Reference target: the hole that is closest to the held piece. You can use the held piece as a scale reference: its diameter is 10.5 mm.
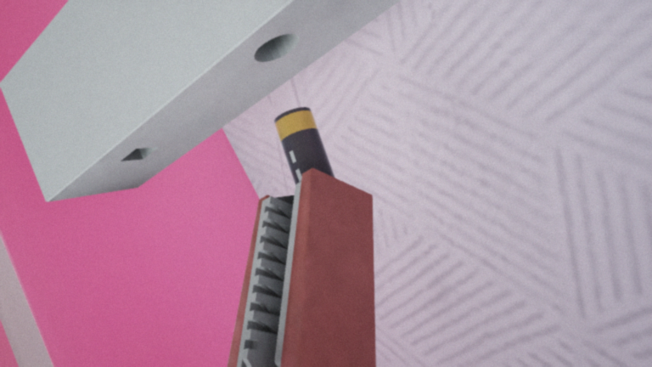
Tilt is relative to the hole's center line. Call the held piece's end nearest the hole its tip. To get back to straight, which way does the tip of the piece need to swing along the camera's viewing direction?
Toward the camera

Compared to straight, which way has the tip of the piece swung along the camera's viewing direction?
Away from the camera

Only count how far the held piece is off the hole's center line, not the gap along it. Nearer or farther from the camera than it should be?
nearer

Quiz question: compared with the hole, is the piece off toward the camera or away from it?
Toward it

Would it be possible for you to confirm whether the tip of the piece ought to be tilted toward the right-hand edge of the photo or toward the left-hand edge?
It ought to be tilted toward the left-hand edge.

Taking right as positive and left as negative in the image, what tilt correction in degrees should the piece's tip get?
-5.4°

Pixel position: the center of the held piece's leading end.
(292,115)

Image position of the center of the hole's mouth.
(276,48)

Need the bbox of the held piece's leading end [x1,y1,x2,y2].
[273, 105, 310, 123]

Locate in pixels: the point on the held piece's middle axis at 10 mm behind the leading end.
(304,149)

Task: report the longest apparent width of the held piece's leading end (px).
39 px

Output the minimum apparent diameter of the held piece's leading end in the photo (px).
13 px

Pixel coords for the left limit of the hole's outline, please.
(254,59)

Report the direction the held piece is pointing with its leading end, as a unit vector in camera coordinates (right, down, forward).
[-0.33, -0.93, 0.16]

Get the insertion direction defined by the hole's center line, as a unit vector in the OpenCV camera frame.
[-0.42, -0.90, 0.10]

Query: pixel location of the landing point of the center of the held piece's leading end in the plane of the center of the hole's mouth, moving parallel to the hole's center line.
(261,50)

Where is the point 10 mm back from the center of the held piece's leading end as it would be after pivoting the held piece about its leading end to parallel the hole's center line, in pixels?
(307,148)
